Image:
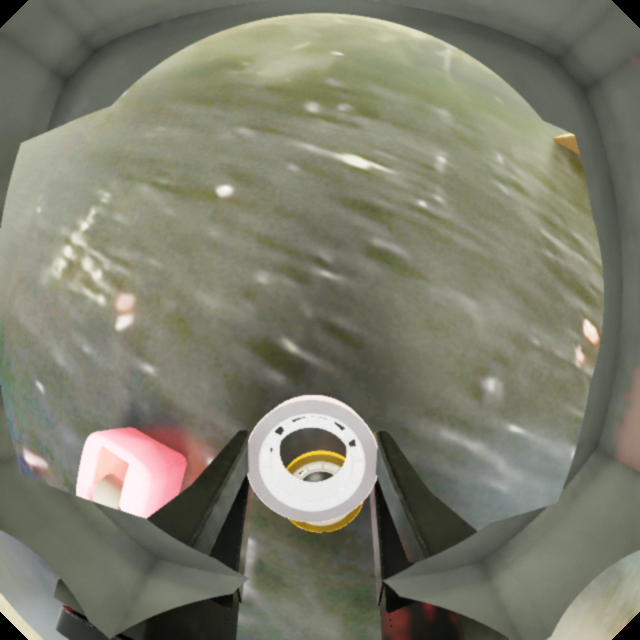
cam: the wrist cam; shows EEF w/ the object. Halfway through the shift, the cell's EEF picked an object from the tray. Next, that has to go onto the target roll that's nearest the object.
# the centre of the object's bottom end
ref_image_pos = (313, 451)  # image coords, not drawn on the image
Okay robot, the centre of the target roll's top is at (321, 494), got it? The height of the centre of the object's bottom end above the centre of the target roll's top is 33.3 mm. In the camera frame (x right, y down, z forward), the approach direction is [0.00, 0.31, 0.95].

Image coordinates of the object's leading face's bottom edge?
(313, 503)

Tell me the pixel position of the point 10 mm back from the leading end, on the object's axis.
(312, 458)

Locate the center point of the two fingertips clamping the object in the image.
(312, 442)

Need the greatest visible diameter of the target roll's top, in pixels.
87

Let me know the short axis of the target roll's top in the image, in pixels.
79

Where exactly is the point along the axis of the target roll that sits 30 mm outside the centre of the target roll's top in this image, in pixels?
(321, 513)

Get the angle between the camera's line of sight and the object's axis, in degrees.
15

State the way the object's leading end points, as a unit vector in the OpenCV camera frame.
[0.00, 0.18, 0.98]

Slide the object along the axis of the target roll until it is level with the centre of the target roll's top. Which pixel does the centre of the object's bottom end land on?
(314, 443)

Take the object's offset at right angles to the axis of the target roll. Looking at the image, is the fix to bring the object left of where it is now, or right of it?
The fix is to bring it right.

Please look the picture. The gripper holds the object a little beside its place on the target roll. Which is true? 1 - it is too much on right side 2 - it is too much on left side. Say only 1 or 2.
2

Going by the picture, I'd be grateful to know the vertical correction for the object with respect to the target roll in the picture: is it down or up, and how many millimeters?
Down, 26 mm

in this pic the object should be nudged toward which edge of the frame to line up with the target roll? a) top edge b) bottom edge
b

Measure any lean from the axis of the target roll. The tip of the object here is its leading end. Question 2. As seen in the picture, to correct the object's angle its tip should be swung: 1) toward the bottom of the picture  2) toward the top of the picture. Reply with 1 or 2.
1
